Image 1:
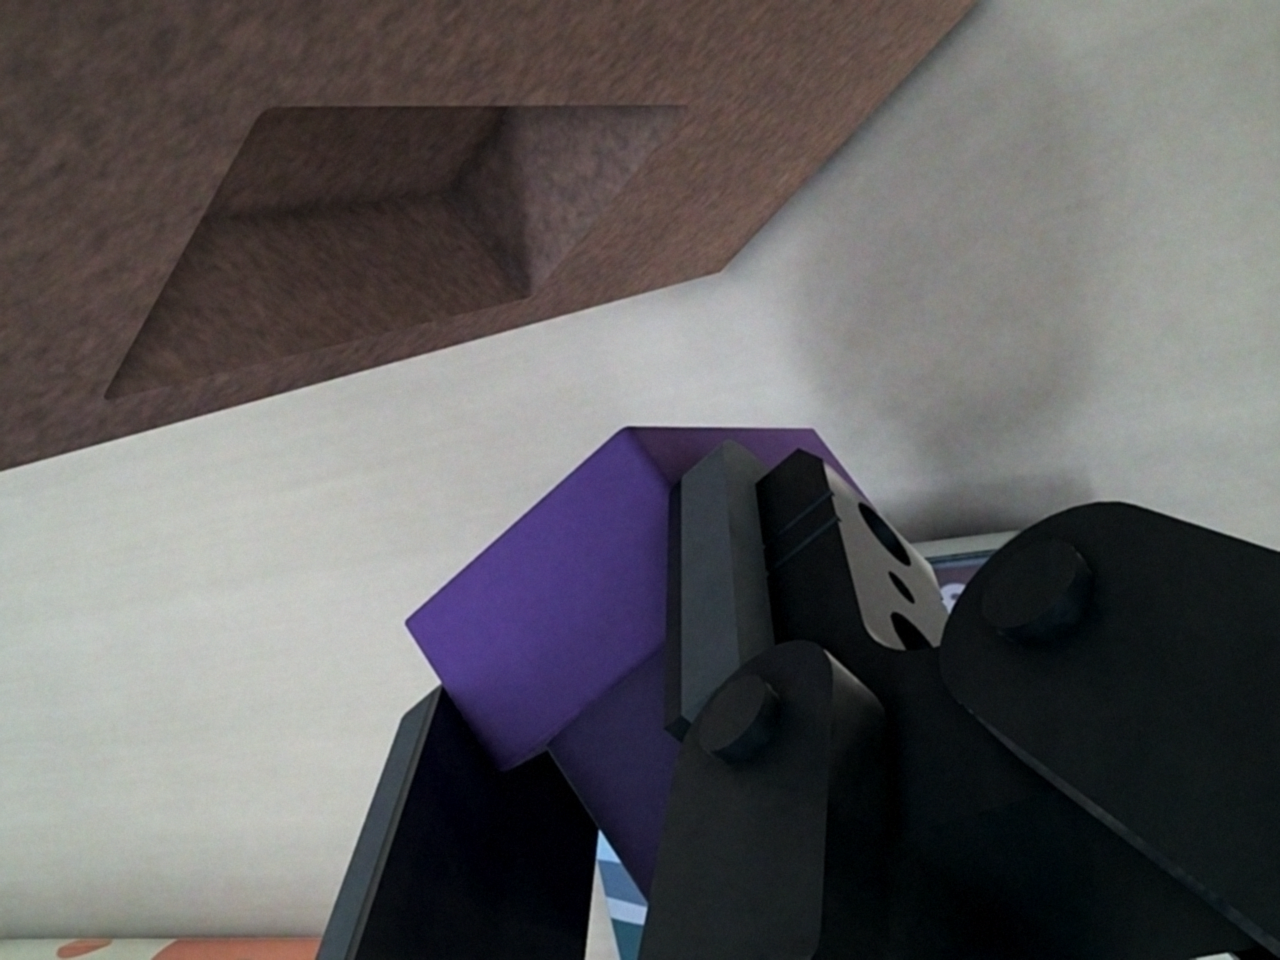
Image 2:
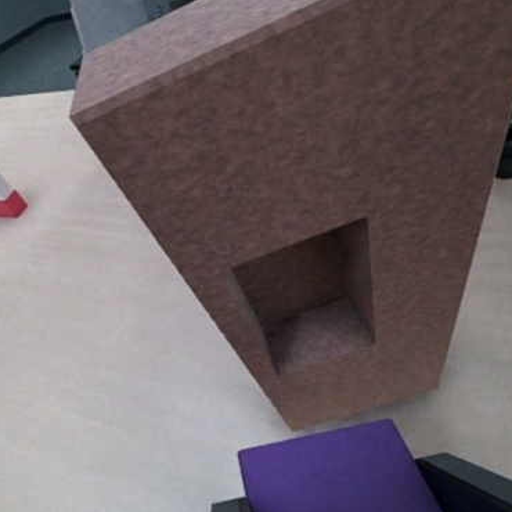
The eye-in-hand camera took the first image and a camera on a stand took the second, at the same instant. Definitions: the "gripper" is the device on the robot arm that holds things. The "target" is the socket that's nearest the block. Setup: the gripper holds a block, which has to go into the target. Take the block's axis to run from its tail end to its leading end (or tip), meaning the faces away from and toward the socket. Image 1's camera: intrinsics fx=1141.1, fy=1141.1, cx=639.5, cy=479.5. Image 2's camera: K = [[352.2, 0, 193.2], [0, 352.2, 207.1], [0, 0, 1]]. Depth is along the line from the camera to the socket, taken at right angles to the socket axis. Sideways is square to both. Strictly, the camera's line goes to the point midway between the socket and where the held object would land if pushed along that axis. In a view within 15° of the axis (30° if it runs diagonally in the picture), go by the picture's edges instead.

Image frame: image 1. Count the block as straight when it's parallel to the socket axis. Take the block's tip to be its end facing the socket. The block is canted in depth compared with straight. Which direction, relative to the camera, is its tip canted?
Away from the camera
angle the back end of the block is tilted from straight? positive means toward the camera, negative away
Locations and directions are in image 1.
+6°
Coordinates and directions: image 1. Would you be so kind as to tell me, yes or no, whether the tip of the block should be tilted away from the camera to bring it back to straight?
No
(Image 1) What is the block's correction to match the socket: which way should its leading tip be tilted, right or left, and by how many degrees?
Left, 3 degrees
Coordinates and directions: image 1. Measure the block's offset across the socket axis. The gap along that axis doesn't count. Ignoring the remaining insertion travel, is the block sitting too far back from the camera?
Yes.
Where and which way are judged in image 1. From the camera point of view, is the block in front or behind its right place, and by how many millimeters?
Behind, 28 mm
